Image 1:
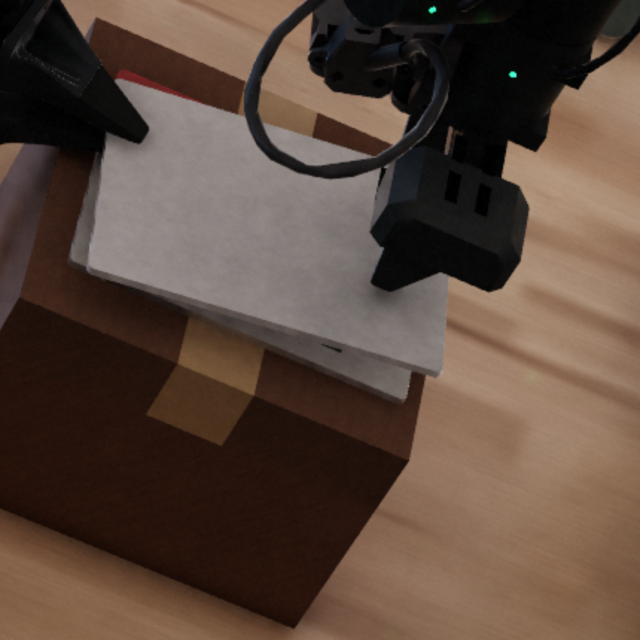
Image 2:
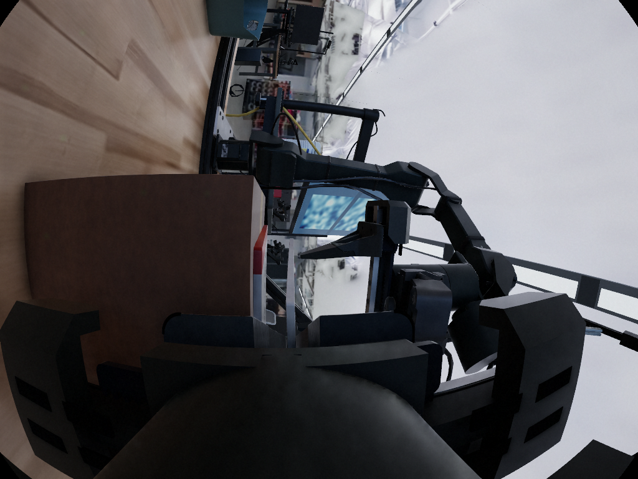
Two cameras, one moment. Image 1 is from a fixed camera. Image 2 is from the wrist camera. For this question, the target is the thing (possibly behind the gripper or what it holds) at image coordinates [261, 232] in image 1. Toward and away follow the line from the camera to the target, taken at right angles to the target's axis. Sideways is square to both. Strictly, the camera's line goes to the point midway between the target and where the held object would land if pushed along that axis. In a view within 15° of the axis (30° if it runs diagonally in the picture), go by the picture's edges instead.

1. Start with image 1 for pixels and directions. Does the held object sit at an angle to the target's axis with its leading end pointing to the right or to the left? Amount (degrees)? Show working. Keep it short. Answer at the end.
Leading end at x=273, y=229
10 mm back along its center line: x=281, y=213
If it were straight, that would be at x=282, y=214
The difference has a component of 2.1 px to the left
At about 2.3 px/mm, that's 2.1 / 2.3 = 0.9 mm
Its back end leans asin(0.9 / 10) = 5° that way, so its leading end points to the right
Answer: 5 deg right
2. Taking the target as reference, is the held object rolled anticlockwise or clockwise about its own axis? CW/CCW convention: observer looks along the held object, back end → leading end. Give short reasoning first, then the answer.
Across its leading end, its midline runs from x=99, y=176 to x=446, y=281
Matched to the target, that would run from x=100, y=168 to x=445, y=290
So it's rolled about 4° anticlockwise
Answer: Anticlockwise
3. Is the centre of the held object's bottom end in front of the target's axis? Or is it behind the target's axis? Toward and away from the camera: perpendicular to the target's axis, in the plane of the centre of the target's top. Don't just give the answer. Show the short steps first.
Image 1: leading end at x=273, y=229, target at x=261, y=232
Image 2: leading end at x=290, y=332, target at x=264, y=312
Let g be the gap along the axis, d the offset away from image 1's camera, and s the offset to the right in image 1
s ≈ 4.0 mm
In image 1 it looks 3.8 mm out along the axis: 0.74 g + 0.67 d = 3.8
In image 2 it looks 16.2 mm across the axis (down is positive): -0.99 d - 0.16 s = 16.2
Solving: g = 20.5 mm, d = -17.0 mm
Answer: In front
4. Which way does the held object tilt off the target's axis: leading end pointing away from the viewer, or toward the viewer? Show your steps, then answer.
If it were straight, the held object would be seen about 48° from end-on
It's seen about 50° from end-on
Its back end leans 50 - 48 = 2° away from the viewer, so its leading end points toward the viewer
Answer: Toward
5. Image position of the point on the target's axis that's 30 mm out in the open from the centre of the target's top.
x=288, y=189
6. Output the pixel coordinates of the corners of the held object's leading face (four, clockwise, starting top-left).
x=112, y=83, x=452, y=187, x=439, y=379, x=85, y=273
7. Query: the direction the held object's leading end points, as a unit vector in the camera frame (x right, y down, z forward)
[-0.34, 0.69, 0.63]
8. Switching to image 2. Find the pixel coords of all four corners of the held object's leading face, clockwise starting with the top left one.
x=289, y=237, x=292, y=343, x=295, y=460, x=285, y=302
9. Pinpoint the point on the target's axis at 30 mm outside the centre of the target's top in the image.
x=302, y=312
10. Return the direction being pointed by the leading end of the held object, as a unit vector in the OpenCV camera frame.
[-1.00, 0.01, -0.10]
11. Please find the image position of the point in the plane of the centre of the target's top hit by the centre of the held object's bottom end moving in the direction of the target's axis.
x=264, y=332
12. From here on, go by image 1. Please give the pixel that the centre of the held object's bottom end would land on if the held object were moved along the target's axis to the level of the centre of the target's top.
x=255, y=259
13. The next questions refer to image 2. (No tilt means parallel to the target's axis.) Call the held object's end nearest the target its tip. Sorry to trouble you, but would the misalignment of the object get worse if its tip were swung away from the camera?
Yes
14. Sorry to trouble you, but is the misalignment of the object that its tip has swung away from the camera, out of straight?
Yes
